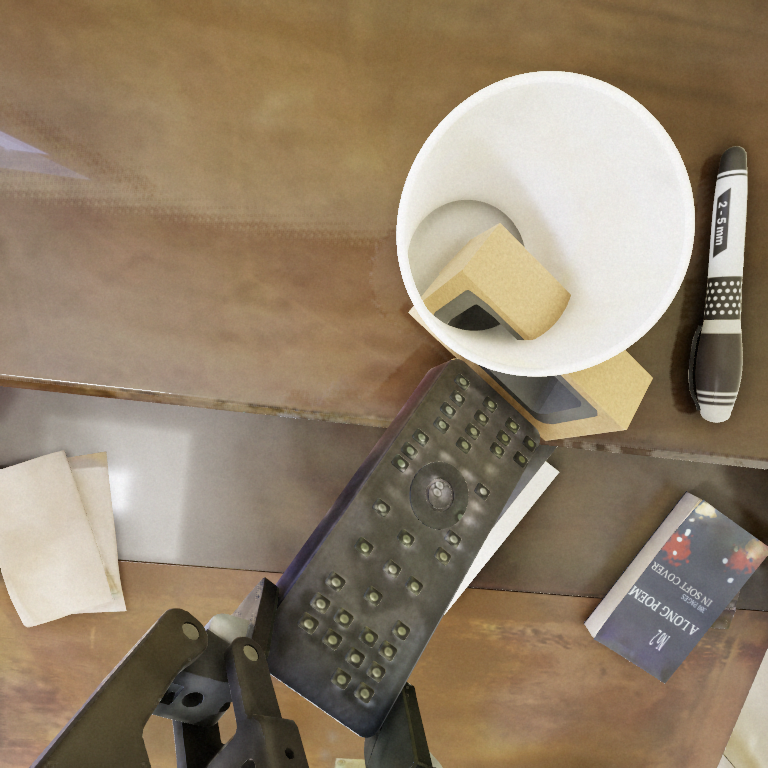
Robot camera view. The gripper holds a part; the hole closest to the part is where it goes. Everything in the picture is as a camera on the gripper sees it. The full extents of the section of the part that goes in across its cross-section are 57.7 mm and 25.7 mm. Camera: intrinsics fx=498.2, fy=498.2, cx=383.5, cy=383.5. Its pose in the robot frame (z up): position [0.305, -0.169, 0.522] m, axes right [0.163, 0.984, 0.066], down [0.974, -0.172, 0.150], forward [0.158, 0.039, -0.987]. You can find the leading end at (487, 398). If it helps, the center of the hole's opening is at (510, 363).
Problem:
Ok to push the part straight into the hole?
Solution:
Not yet. Move the part 25.3 mm toward the viewer. Then guide it straight in.

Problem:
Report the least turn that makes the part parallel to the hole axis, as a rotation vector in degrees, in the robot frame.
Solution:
[0, -1, -1]

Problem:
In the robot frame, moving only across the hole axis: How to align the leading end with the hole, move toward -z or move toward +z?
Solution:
+z

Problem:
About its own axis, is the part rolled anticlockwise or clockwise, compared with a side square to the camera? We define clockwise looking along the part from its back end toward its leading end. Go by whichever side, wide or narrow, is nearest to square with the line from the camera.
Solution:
clockwise

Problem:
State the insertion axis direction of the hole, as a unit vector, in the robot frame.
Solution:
[-0.55, 0.70, -0.45]

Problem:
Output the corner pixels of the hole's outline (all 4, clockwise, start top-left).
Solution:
(441, 325), (478, 302), (585, 405), (537, 415)

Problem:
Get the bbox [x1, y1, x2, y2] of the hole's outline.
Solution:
[441, 302, 585, 415]

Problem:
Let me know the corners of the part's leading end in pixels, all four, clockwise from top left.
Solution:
(434, 366), (459, 355), (542, 432), (511, 436)

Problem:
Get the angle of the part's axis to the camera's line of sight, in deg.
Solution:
63°

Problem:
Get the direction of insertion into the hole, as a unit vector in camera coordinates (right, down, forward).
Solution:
[0.57, -0.73, 0.38]

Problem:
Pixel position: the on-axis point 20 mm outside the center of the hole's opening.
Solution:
(487, 398)

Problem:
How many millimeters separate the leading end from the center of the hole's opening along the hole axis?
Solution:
6.7 mm

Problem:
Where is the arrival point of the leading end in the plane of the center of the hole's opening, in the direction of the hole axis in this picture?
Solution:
(494, 388)

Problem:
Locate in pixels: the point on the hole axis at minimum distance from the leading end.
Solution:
(502, 375)
